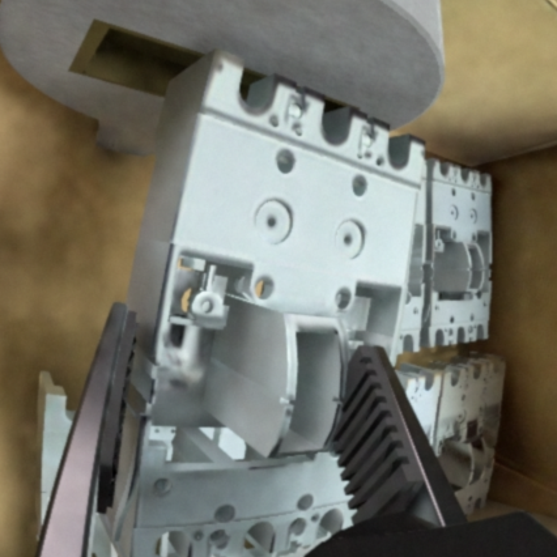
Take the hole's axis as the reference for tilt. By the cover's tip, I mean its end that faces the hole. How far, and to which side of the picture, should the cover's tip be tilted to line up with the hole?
5.8° to the left
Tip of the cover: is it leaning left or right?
Right.
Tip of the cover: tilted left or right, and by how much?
Right by 5.8°
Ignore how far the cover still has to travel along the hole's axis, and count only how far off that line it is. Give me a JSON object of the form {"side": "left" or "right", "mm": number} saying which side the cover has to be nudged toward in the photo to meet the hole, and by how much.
{"side": "left", "mm": 27.4}
